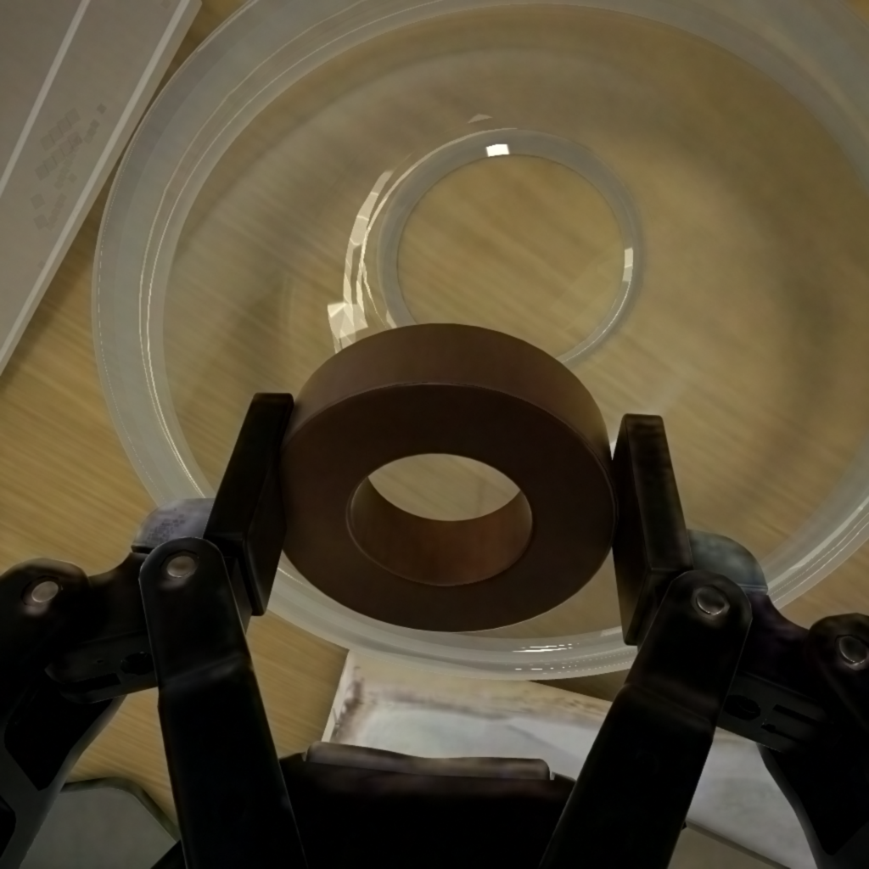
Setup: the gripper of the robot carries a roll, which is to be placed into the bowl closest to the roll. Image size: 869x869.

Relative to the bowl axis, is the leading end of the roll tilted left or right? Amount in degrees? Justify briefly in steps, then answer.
Leading end at [446, 459]
10 mm back along its center line: [443, 492]
If it were straight, that would be at [443, 489]
The difference has a component of 0.6 px left
At about 5.12 px/mm, that's 0.6 / 5.12 = 0.1 mm
Its back end leans asin(0.1 / 10) = 1° that way, so its leading end points right
Final answer: 1° right
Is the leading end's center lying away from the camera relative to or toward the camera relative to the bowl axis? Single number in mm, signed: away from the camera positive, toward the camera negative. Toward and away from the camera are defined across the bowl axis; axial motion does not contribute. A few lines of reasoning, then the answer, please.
Leading end at [446, 459], bowl at [515, 411]
Gap along the axis ≈ 10.0 mm
Pushed straight in, it lands at [448, 431]
Its miss has a component of 21.5 px away from the camera
Scale that way ≈ 3.9 px/mm
Offset = 21.5 / 3.9 = 5.5 mm
Final answer: 5.5
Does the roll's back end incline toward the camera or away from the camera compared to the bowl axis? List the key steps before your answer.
If it were straight, the roll would be seen about 37° from end-on
It's seen about 41° from end-on
Its back end leans 41 - 37 = 4° away from the camera, so its leading end points toward the camera
Final answer: Away
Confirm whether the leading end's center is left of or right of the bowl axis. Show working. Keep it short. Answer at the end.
Leading end at [446, 459], bowl at [515, 411]
Gap along the axis ≈ 10.0 mm
Pushed straight in, it lands at [448, 431]
Its miss has a component of 67.2 px left
Scale that way ≈ 4.71 px/mm
Offset = 67.2 / 4.71 = 14.3 mm
Final answer: Left
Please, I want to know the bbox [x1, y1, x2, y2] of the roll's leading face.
[286, 320, 609, 567]
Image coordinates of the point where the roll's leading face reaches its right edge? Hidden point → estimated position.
[609, 463]
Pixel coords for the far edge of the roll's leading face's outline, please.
[448, 567]
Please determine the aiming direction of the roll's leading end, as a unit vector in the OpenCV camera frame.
[0.07, -0.63, 0.77]
